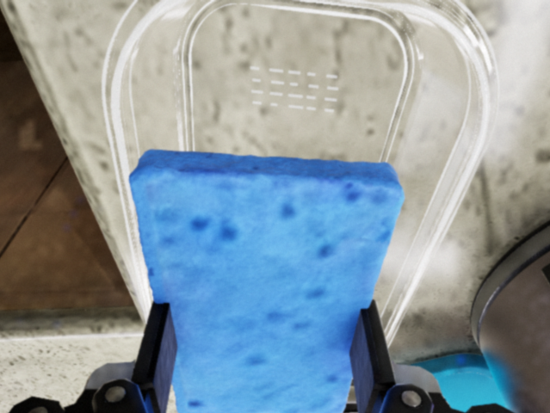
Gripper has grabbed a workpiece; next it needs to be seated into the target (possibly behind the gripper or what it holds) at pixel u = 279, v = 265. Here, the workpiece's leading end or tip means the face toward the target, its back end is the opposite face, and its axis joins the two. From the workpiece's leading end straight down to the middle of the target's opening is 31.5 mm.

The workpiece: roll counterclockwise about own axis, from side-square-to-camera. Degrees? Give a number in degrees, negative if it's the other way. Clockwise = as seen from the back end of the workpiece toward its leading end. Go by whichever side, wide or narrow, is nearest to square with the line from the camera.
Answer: 1.1
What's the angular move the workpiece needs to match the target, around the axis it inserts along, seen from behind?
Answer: 3.3 degrees clockwise
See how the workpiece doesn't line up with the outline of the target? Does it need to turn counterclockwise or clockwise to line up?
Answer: clockwise
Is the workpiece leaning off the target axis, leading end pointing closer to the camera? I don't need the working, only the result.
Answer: No
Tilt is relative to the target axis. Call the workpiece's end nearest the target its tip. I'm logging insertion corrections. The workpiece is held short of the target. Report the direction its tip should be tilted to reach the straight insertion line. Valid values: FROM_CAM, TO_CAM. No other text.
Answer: TO_CAM
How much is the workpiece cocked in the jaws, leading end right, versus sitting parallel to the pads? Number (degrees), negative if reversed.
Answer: 2.3
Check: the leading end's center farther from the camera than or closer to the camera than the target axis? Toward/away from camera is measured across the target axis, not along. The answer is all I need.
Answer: Closer
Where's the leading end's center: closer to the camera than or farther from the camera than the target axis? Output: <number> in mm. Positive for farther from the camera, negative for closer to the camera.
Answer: -8
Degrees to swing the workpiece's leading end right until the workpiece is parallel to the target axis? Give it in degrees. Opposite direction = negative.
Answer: -0.3
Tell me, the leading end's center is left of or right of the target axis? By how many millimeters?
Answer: Left, 6 mm
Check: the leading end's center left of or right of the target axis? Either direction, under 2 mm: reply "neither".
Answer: Left
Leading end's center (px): [263, 305]
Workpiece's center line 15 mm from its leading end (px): [261, 335]
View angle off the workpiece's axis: 42.7°
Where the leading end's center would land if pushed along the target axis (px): [266, 251]
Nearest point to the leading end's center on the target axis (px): [278, 320]
